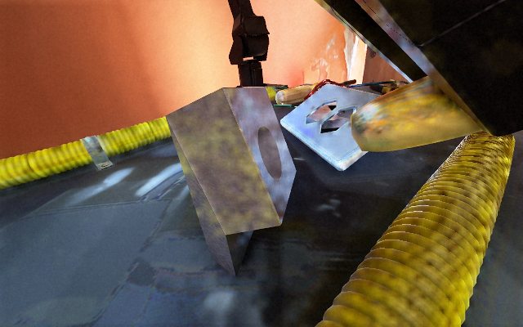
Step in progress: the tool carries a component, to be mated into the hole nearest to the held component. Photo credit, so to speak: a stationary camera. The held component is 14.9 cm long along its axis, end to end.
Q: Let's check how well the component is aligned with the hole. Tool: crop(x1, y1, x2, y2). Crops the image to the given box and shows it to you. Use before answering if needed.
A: crop(213, 17, 523, 327)
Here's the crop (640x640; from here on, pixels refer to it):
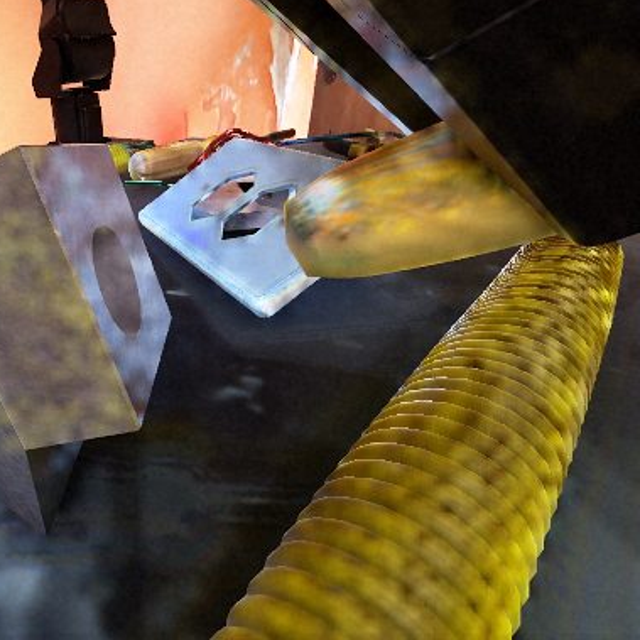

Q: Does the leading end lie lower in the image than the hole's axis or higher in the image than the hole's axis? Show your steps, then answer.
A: Leading end at x=285, y=242, hole at x=119, y=279
Gap along the axis ≈ 29.2 mm
Pushed straight in, it lands at x=126, y=291
Its miss has a component of 13.9 px down in the image
Scale that way ≈ 5.26 px/mm
Offset = 13.9 / 5.26 = 2.6 mm
Answer: lower

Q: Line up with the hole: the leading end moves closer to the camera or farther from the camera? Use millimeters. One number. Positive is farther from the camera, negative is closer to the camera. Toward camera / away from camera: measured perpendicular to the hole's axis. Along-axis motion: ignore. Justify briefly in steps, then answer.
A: Leading end at x=285, y=242, hole at x=119, y=279
Gap along the axis ≈ 29.2 mm
Pushed straight in, it lands at x=126, y=291
Its miss has a component of 3.7 px farther from the camera
Scale that way ≈ 1.59 px/mm
Offset = 3.7 / 1.59 = 2.3 mm
Answer: -2.3

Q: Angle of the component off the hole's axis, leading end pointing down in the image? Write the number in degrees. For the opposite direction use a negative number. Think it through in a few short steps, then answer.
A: Leading end at x=285, y=242
20 mm back along its center line: x=425, y=198
If it were straight, that would be at x=425, y=200
The difference has a component of 1.5 px up in the image
At about 6.65 px/mm, that's 1.5 / 6.65 = 0.2 mm
Its tail end leans asin(0.2 / 20) = 1° that way, so its leading end points down in the image
Answer: 1
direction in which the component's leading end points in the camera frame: [-0.89, 0.28, 0.36]
